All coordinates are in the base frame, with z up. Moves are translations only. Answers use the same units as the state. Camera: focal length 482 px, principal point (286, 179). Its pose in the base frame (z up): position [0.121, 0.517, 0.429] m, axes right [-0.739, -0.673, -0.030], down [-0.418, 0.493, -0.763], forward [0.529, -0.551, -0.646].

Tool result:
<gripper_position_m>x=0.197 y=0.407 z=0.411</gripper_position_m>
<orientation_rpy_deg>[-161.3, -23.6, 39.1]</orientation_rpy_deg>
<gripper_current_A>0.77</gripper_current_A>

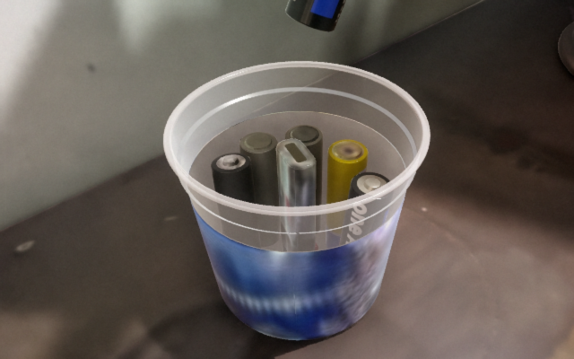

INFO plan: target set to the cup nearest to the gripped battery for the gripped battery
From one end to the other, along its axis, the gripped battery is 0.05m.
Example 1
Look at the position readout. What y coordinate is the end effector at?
0.407

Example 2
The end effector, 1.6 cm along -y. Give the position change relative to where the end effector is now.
x=0.000 y=-0.016 z=0.000
